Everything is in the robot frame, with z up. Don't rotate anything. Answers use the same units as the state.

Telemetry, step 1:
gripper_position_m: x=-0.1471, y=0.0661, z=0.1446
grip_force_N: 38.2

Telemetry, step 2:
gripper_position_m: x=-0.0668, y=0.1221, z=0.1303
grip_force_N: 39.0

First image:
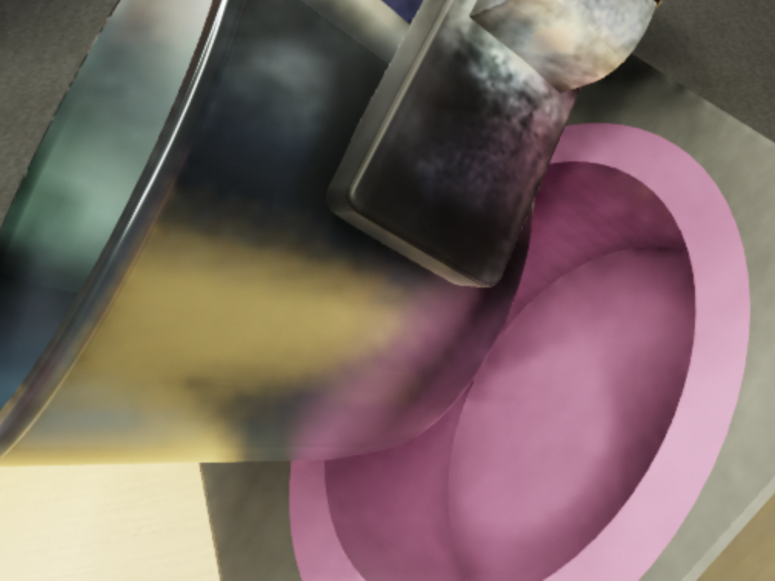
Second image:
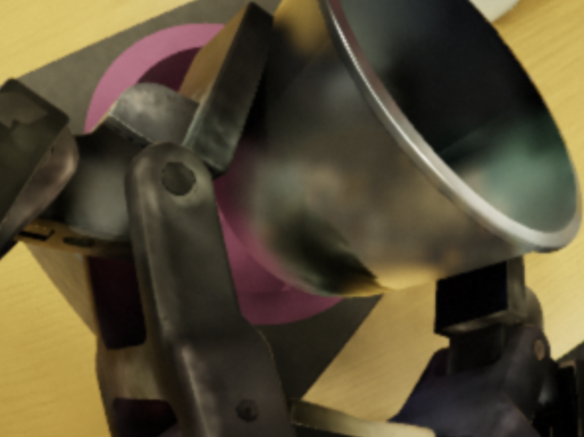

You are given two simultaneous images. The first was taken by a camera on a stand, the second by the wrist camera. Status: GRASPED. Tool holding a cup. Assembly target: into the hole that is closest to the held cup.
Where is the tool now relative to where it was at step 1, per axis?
x=0.0803, y=0.0560, z=-0.0143

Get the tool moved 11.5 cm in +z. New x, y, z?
x=-0.0668, y=0.1221, z=0.2453
